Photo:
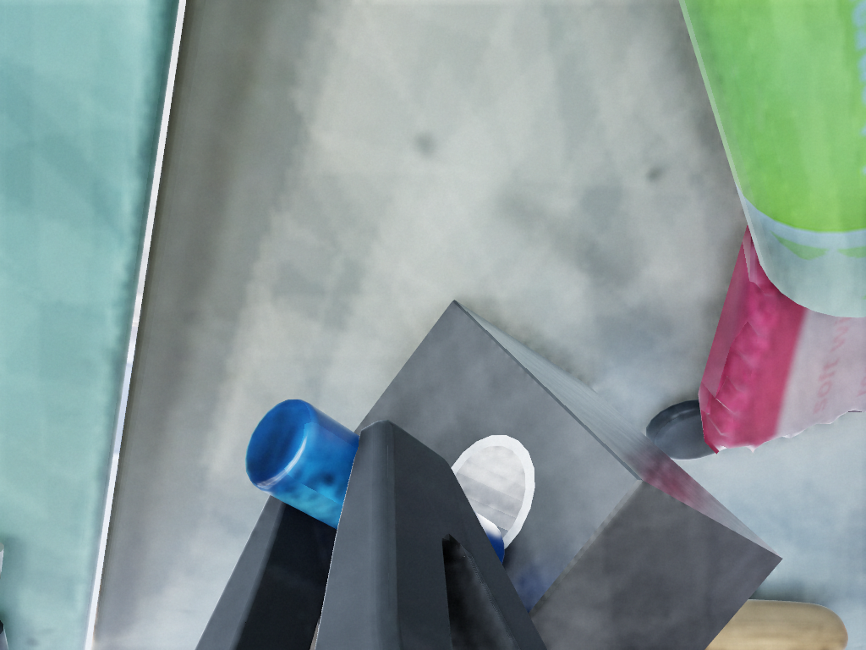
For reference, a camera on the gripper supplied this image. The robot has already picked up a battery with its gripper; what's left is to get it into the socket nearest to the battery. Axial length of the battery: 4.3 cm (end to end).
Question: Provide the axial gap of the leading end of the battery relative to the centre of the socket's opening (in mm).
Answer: 2
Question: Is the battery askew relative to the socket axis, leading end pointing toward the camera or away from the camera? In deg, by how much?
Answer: 7.1 deg away
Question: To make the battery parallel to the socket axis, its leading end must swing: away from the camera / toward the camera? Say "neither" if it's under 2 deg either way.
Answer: Toward
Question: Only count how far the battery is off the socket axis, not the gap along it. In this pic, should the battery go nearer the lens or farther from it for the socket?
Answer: Farther
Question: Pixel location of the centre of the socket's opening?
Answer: (483, 497)
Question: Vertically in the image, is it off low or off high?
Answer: Low
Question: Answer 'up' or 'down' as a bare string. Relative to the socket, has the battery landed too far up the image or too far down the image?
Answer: down
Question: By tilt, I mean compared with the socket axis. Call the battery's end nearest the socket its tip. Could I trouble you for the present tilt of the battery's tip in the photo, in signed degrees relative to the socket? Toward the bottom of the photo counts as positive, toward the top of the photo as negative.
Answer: +5.6°
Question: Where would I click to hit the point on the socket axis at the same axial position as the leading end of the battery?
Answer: (475, 493)
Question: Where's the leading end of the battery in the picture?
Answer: (477, 558)
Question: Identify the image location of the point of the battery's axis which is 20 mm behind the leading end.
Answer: (395, 512)
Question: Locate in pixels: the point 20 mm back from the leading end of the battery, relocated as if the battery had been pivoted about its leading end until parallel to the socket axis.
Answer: (376, 521)
